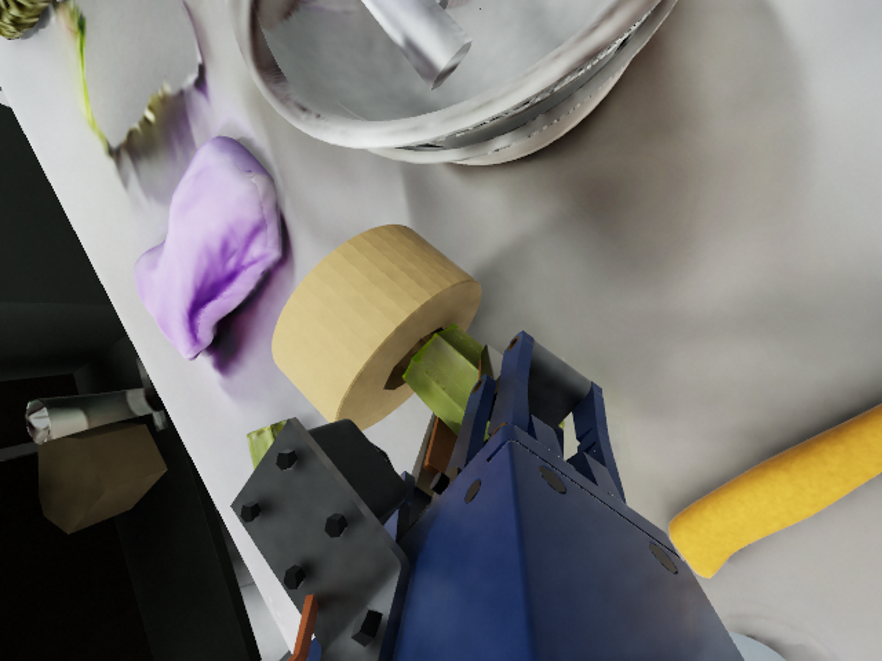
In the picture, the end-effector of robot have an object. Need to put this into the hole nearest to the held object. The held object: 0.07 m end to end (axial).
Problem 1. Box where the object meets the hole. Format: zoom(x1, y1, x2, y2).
zoom(360, 270, 500, 410)
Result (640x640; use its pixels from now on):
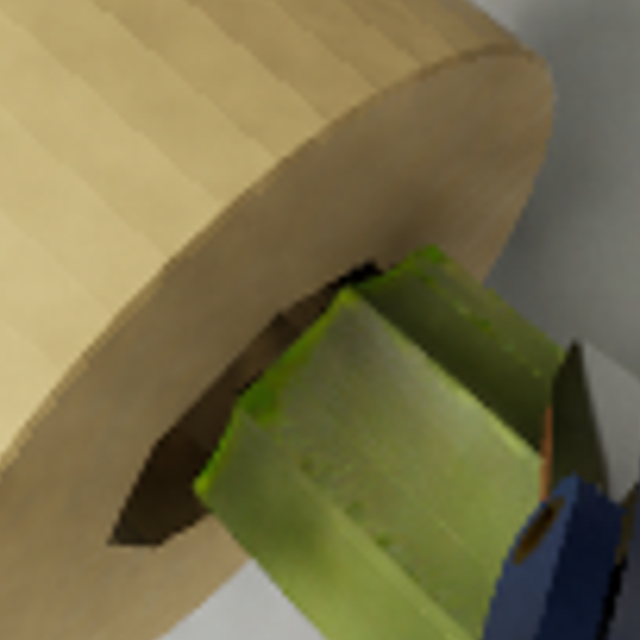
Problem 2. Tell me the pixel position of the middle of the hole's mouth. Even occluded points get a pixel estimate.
[256, 414]
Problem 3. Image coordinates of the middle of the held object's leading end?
[321, 376]
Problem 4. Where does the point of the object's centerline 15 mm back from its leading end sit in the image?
[416, 467]
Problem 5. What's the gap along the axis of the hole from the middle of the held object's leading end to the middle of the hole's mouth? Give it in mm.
1.6 mm
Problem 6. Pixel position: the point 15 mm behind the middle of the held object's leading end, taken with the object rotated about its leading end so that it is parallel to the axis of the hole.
[419, 465]
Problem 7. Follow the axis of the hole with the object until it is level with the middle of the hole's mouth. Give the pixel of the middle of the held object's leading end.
[311, 367]
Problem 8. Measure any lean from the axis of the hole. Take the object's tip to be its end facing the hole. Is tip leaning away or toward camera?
away
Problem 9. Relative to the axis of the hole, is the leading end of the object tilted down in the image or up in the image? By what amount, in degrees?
1° up
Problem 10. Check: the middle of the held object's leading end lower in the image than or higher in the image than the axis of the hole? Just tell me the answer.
Higher
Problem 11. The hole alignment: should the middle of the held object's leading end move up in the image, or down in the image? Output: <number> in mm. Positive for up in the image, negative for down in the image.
-7.9
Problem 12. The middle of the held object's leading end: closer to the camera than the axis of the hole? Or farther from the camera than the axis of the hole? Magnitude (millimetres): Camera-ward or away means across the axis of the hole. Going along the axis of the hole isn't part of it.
Can't tell exactly from this view: somewhere between 2.0 mm closer and 9.0 mm farther. A closer look or another angle would help.
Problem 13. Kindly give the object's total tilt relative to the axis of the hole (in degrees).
3
